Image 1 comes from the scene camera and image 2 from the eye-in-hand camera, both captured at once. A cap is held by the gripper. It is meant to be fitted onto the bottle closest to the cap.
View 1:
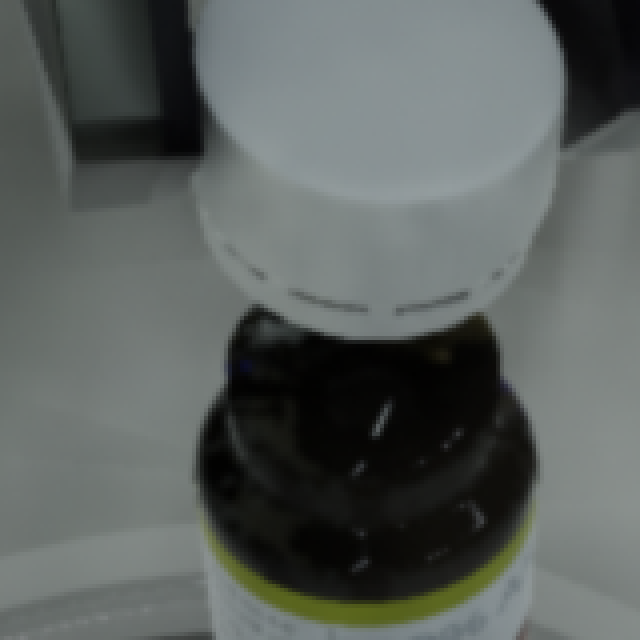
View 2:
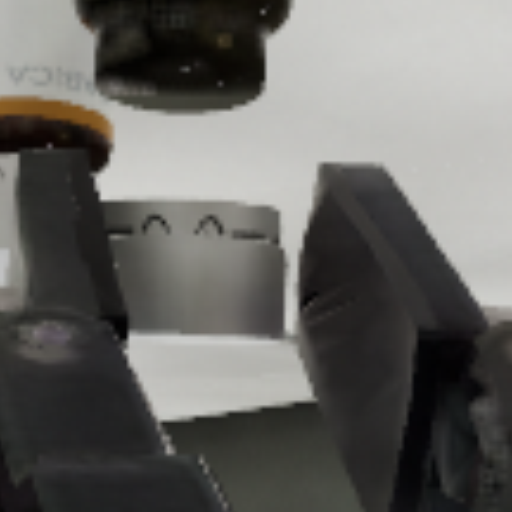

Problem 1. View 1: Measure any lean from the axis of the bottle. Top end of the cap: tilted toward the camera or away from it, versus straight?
Toward

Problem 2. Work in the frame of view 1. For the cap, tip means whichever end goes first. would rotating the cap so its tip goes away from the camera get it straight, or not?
no

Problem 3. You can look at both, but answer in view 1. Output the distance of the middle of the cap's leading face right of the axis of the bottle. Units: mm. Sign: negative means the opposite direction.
0.5

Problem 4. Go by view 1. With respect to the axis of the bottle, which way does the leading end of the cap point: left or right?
Left

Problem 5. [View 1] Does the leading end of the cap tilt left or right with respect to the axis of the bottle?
Left

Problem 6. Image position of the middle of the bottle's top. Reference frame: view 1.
(364, 360)

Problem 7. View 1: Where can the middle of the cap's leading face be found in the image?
(367, 205)

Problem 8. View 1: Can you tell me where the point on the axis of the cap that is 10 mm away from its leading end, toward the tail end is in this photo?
(378, 96)

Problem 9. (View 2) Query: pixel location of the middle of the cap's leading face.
(180, 208)

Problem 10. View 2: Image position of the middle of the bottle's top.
(178, 86)

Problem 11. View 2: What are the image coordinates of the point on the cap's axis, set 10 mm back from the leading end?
(178, 305)

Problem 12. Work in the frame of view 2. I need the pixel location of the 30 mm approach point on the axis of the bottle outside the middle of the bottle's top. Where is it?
(169, 365)

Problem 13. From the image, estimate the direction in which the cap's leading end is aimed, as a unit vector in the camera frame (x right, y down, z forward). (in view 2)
[0.04, -0.99, 0.14]

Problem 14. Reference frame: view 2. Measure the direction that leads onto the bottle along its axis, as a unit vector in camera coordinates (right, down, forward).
[0.08, -0.95, 0.30]

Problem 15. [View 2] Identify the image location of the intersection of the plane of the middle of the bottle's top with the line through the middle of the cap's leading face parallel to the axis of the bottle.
(184, 86)

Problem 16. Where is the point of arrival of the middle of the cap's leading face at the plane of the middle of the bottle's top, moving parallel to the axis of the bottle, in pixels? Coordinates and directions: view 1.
(371, 356)
